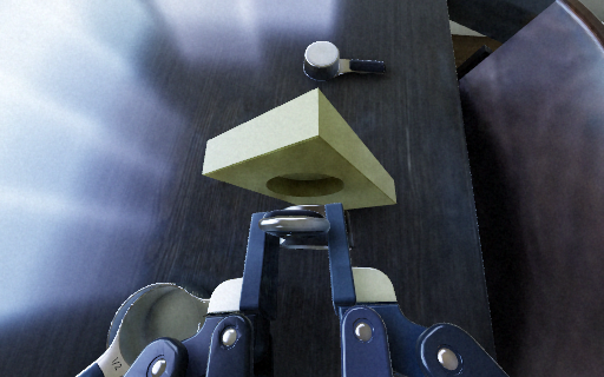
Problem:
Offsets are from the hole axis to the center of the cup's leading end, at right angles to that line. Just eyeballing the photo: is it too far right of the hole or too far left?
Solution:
It's too far right.
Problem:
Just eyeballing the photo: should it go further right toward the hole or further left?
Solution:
It should go further left.
